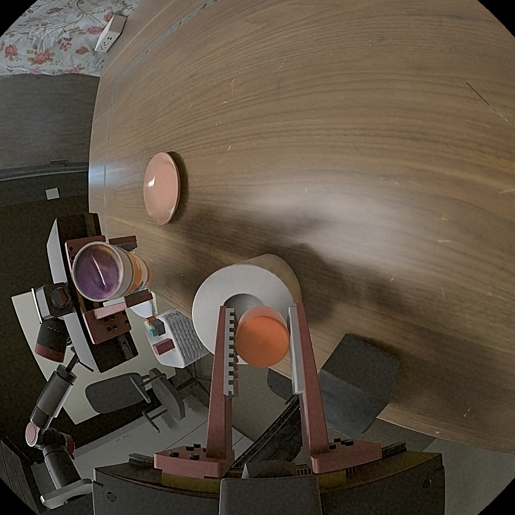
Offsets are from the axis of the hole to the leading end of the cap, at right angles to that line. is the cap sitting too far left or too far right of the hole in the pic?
too far right
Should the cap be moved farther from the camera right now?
No
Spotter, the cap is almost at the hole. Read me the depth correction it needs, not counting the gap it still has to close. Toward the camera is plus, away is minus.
+1.2 mm
